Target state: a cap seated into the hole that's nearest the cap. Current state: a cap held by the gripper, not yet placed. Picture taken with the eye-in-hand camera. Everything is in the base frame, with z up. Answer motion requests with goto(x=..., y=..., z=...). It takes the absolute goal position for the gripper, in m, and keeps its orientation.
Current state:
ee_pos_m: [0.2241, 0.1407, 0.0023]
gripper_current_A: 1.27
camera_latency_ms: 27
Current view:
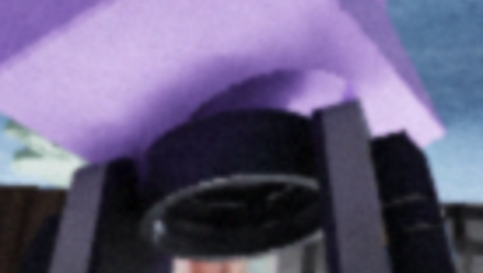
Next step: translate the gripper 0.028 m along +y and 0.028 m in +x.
goto(x=0.2521, y=0.1687, z=0.0023)
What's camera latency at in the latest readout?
27 ms
